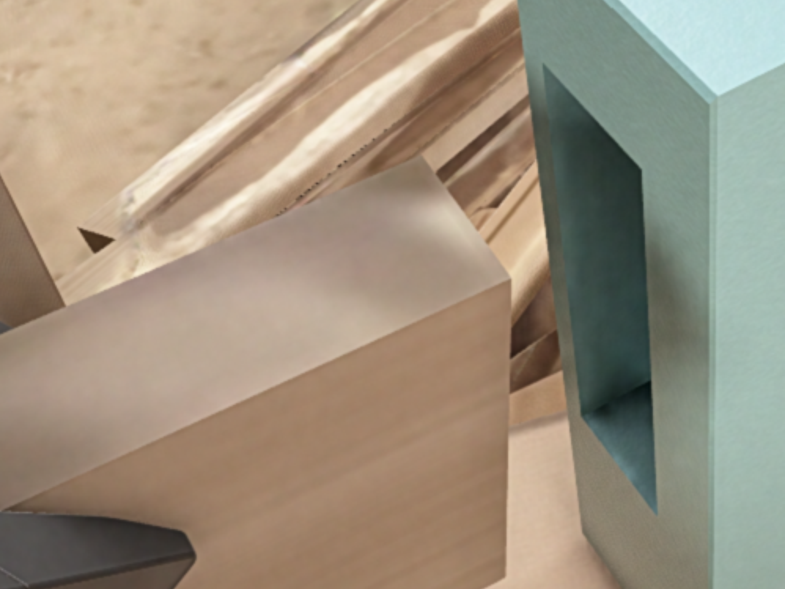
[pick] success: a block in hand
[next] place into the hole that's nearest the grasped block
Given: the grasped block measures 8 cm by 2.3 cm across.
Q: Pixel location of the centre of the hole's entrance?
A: [606, 314]
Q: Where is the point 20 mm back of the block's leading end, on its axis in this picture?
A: [346, 449]
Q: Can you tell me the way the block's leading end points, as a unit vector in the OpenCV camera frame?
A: [0.88, -0.41, 0.25]
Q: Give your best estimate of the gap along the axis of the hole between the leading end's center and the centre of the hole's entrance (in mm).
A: 22.8
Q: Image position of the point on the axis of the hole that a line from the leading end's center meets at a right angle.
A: [470, 384]
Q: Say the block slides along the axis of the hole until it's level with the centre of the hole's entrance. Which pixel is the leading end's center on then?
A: [602, 322]
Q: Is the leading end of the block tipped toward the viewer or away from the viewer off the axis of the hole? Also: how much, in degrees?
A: 4° away
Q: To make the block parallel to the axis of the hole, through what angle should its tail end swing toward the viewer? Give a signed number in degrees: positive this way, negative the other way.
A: -4
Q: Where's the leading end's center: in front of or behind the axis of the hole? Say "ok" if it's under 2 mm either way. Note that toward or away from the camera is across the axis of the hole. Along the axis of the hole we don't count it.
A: behind
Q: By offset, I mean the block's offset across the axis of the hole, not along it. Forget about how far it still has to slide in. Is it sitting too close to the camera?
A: No
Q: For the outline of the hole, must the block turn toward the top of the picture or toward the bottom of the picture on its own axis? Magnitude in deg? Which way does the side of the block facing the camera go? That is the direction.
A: 5° up
